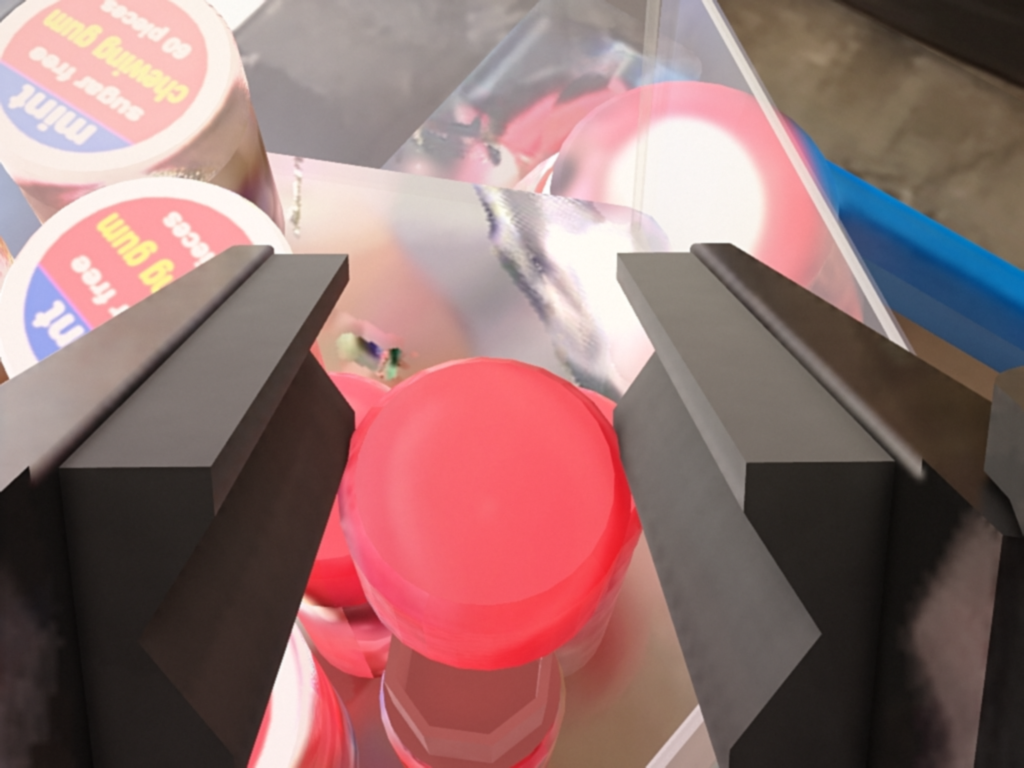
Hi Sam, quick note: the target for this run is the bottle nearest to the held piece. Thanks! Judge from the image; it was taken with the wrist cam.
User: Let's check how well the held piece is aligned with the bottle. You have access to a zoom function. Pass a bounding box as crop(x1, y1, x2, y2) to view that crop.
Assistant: crop(160, 188, 740, 768)
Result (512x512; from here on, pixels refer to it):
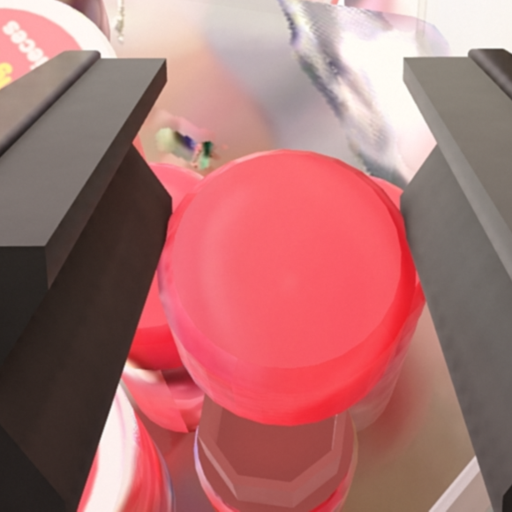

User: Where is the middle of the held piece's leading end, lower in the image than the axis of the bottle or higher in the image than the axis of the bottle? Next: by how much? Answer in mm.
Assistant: 5.8 mm higher

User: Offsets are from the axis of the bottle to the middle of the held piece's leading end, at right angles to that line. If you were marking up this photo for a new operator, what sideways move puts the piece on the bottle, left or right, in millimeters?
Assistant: Left, 2.2 mm

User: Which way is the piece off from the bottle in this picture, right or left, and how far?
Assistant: Right, 2.2 mm

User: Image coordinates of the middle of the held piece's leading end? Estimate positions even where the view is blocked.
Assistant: (287, 310)

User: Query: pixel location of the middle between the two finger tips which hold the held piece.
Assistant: (285, 140)

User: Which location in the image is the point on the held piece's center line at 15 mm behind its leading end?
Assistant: (287, 269)

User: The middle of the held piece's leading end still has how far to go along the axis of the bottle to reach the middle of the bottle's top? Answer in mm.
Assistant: Unclear when looking along the axis: about 25 to 42 mm. A side view would settle it.

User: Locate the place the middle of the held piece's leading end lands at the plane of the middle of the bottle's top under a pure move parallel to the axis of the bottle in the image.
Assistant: (288, 377)

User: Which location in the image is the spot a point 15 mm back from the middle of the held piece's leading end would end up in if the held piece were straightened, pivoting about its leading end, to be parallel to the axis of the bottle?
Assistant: (286, 269)

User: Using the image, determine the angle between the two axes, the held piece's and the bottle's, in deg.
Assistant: 0
